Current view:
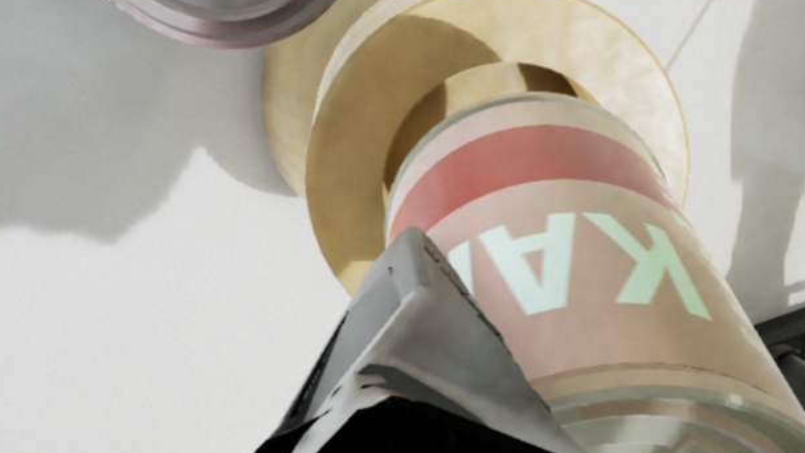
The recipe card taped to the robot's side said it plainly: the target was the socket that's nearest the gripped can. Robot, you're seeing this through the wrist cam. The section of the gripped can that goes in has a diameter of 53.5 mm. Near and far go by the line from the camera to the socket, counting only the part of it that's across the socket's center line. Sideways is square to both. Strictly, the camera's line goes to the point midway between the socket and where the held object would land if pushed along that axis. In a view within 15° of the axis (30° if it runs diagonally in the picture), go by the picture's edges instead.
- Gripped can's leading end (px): [530, 229]
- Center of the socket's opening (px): [508, 187]
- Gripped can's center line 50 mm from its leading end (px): [568, 399]
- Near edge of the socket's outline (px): [444, 79]
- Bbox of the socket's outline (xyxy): [382, 62, 624, 298]
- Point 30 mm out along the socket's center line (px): [535, 233]
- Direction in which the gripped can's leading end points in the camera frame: [-0.13, -0.49, 0.86]
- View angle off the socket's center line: 20 deg
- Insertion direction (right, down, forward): [-0.23, -0.38, 0.90]
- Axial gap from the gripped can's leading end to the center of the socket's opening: 32.7 mm
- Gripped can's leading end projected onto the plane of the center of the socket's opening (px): [500, 179]
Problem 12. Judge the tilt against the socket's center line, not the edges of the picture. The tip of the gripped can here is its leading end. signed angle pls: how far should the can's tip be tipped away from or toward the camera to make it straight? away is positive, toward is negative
+3°
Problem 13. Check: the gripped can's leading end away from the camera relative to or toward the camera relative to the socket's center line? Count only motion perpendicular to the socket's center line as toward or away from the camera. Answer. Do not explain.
Toward
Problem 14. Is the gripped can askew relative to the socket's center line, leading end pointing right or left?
Right
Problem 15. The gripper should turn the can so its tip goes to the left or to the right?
So the tip goes to the left.
